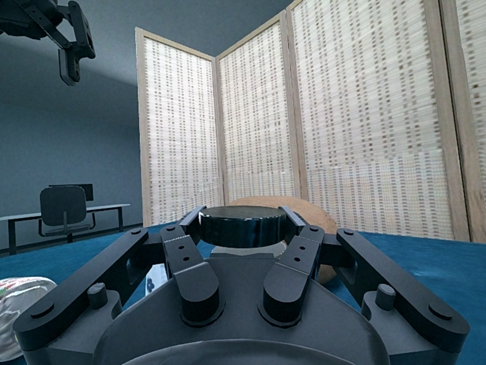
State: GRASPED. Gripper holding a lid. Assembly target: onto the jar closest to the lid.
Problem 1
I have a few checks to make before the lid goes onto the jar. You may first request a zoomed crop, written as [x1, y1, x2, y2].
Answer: [180, 180, 330, 330]
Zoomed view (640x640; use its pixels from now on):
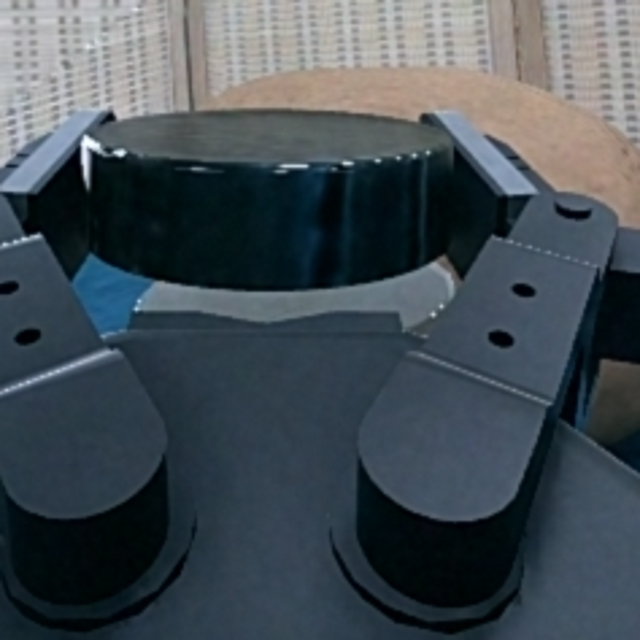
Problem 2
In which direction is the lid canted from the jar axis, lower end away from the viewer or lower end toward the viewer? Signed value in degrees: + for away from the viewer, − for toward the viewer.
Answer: 1
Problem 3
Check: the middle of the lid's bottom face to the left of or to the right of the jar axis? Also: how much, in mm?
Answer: 3.9 mm left
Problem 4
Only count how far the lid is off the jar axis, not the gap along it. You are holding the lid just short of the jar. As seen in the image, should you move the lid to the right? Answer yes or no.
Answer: Yes
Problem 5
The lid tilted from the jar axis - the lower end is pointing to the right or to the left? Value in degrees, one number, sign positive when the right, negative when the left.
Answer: -5
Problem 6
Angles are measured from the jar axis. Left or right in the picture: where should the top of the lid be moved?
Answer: Left
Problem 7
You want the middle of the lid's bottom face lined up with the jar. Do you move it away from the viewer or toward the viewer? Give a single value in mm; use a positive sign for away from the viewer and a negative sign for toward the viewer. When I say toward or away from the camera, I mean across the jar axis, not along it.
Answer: 2.9
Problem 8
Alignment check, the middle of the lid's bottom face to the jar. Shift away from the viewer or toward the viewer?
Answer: away
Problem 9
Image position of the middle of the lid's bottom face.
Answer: [267, 226]
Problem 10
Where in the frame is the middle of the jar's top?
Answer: [293, 285]
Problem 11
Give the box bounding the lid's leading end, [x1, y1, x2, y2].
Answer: [82, 185, 451, 292]
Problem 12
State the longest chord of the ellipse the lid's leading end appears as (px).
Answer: 370
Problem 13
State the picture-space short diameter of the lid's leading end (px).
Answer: 107
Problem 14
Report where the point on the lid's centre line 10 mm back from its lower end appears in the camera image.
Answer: [267, 170]
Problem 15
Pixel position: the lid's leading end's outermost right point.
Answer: [446, 226]
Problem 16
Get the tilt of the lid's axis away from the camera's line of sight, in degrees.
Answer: 74
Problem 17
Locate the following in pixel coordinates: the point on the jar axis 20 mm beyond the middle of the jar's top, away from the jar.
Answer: [284, 175]
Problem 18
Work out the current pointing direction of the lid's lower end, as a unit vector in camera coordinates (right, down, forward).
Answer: [-0.01, 1.00, -0.01]
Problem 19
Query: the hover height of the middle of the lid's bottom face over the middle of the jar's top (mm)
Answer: 11.8
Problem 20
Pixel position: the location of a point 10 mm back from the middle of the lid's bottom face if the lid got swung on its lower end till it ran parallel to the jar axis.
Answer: [262, 170]
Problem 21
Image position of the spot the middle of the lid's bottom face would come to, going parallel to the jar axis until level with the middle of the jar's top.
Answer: [272, 292]
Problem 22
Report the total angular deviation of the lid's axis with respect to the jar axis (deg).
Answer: 5
